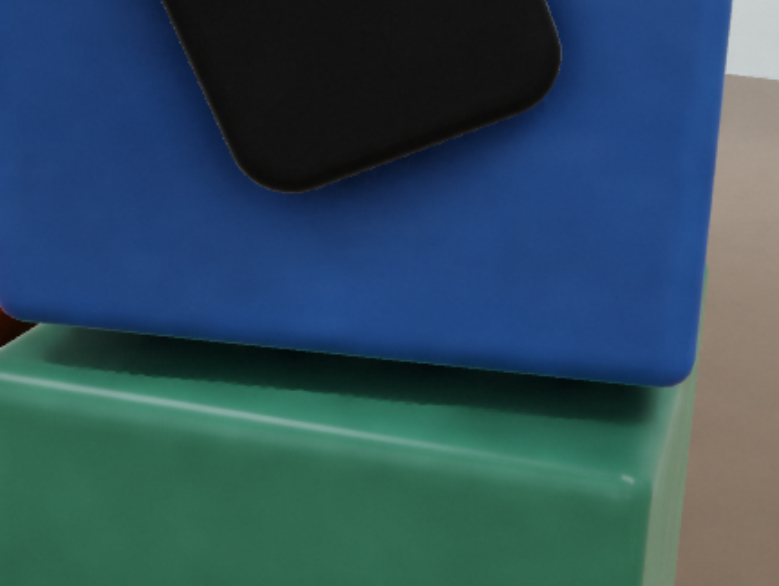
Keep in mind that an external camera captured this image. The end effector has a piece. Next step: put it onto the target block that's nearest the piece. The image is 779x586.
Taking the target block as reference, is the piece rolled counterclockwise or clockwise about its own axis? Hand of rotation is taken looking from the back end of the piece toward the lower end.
Counterclockwise

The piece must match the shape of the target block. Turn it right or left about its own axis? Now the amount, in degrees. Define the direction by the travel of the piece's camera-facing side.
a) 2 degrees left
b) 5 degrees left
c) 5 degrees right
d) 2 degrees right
b

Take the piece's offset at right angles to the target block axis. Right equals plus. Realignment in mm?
-0.8 mm

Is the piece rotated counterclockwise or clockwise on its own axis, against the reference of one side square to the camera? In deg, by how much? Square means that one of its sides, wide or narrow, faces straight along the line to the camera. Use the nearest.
12 degrees clockwise

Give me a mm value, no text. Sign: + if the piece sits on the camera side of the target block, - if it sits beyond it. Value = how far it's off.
-3.9

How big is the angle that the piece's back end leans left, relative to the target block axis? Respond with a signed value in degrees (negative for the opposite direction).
0

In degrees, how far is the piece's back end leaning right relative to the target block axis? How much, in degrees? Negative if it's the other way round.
0
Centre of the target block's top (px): (398, 295)
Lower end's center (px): (409, 249)
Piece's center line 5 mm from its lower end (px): (411, 194)
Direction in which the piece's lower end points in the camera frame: [-0.07, 0.96, 0.26]
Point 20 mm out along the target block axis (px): (408, 64)
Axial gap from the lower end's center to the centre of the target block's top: 2.8 mm
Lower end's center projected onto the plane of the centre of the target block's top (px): (407, 279)
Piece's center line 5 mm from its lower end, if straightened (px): (411, 194)
